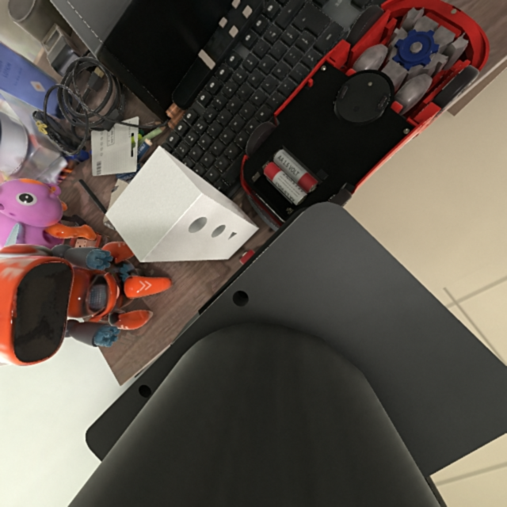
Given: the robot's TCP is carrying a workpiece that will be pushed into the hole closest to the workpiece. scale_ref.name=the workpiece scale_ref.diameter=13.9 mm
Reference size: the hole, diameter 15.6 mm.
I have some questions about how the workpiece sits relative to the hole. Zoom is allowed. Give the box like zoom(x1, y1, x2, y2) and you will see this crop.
zoom(170, 180, 270, 280)
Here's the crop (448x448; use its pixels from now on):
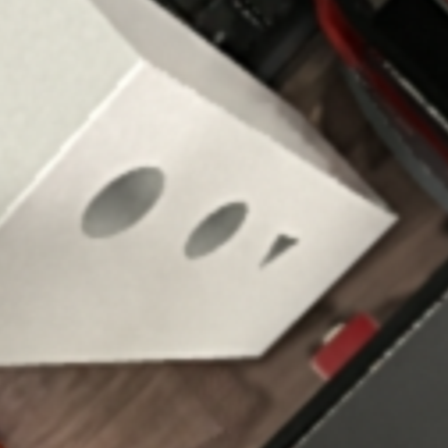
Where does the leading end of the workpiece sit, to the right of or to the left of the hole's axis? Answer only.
right
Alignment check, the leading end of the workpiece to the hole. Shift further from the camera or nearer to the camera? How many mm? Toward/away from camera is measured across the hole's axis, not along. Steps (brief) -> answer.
Leading end at (332, 332), hole at (216, 230)
Gap along the axis ≈ 31.8 mm
Pushed straight in, it lands at (226, 212)
Its miss has a component of 7.6 px nearer to the camera
Scale that way ≈ 2.06 px/mm
Offset = 7.6 / 2.06 = 3.7 mm
=> further, 3.7 mm
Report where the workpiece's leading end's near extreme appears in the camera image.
(330, 328)
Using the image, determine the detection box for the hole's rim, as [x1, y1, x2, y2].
[183, 201, 247, 258]
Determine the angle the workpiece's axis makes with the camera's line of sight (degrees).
84°
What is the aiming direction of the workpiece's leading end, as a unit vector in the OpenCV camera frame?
[-0.69, -0.72, 0.07]
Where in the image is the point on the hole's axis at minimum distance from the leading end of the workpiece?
(320, 348)
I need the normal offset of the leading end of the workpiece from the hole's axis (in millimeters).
5.3 mm
